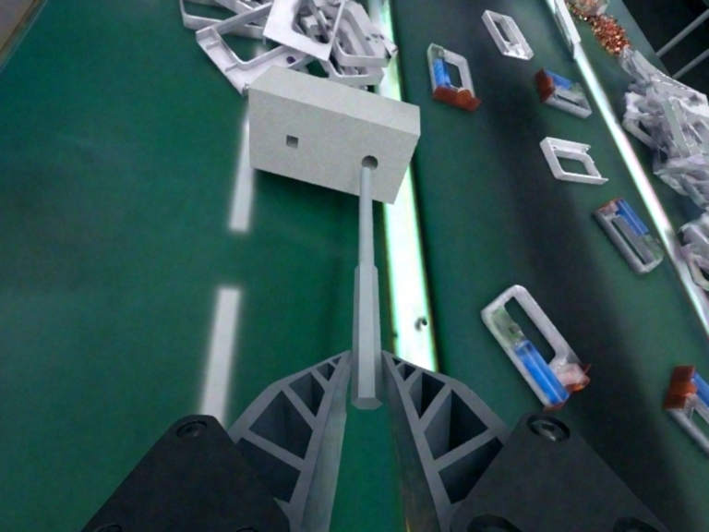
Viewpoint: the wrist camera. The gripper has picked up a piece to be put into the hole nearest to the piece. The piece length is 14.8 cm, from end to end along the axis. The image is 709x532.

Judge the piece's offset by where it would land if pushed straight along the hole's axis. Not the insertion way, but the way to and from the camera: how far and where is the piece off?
9 mm too close to the camera
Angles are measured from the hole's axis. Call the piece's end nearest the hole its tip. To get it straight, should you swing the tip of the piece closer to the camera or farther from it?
closer
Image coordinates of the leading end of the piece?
[365, 172]
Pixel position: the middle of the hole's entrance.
[369, 163]
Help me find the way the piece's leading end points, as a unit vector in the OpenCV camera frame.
[0.02, -0.70, 0.72]
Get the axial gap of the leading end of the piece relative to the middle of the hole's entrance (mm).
29
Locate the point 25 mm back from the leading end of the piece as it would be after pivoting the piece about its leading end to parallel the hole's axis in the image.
[361, 193]
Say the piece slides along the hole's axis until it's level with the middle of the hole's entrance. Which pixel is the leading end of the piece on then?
[369, 151]
